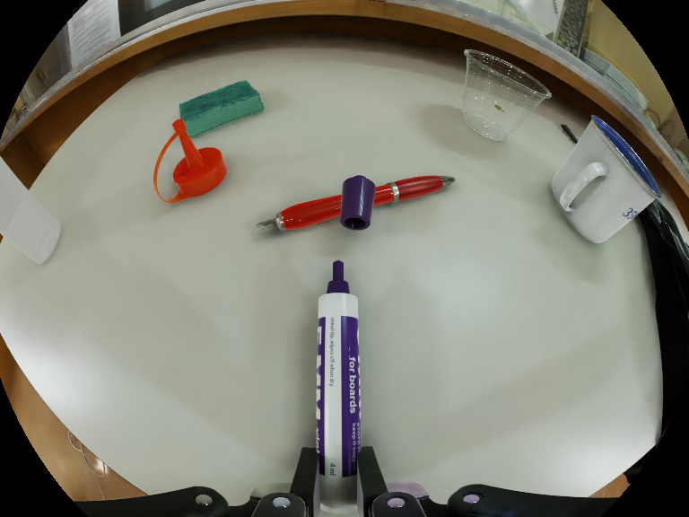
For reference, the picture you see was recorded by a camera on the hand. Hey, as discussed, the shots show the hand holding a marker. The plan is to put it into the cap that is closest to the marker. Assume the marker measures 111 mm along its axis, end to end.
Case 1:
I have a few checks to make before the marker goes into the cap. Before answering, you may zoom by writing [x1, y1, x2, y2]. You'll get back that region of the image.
[230, 180, 410, 360]
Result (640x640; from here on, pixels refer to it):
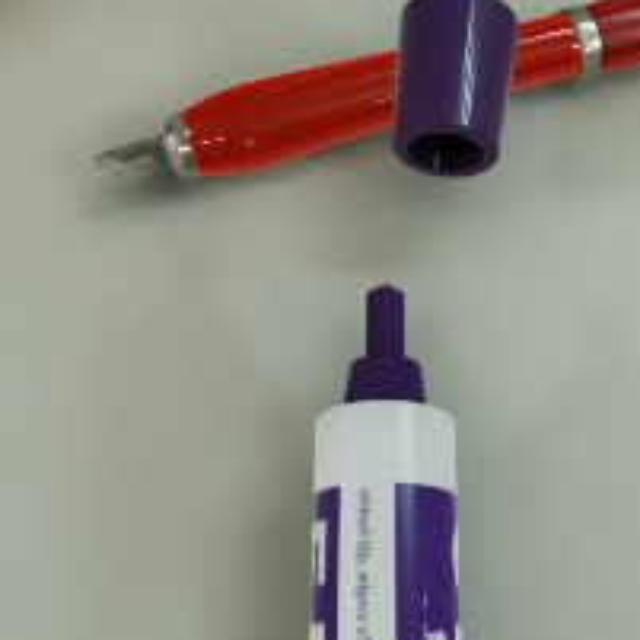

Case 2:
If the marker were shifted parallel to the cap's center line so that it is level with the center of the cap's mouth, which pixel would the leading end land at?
(404, 137)

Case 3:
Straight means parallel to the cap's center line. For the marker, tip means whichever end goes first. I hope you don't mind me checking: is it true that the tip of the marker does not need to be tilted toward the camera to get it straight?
No

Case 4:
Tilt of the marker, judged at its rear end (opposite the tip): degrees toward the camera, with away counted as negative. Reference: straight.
6°

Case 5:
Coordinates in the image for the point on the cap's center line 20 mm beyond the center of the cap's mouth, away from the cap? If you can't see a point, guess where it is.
(430, 282)

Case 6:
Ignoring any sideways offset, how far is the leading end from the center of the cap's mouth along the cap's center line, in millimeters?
22 mm

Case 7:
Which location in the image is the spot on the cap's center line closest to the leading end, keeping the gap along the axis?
(429, 295)

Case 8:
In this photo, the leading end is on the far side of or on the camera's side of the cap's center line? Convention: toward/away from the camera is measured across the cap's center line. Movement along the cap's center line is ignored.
camera's side

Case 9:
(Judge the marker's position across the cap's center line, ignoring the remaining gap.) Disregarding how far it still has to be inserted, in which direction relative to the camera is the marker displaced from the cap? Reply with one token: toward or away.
toward

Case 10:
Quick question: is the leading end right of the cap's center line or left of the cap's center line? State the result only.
left

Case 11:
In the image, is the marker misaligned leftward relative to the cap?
Yes

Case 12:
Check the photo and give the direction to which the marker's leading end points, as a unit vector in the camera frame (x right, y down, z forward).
[-0.01, -0.89, 0.46]

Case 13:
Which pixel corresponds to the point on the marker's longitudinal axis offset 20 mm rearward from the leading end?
(385, 429)

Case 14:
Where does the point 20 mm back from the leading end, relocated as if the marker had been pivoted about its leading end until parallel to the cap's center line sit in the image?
(366, 432)

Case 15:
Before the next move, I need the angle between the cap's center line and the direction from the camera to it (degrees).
60

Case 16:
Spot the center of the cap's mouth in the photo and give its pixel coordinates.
(445, 153)

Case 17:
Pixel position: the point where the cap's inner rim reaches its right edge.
(483, 158)

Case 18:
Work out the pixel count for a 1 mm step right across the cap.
6.9

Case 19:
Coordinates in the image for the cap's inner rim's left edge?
(406, 148)

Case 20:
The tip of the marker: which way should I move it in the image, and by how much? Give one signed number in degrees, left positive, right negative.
-7°

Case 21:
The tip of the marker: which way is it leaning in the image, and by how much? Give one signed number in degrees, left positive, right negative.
7°

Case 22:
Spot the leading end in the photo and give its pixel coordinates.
(385, 282)
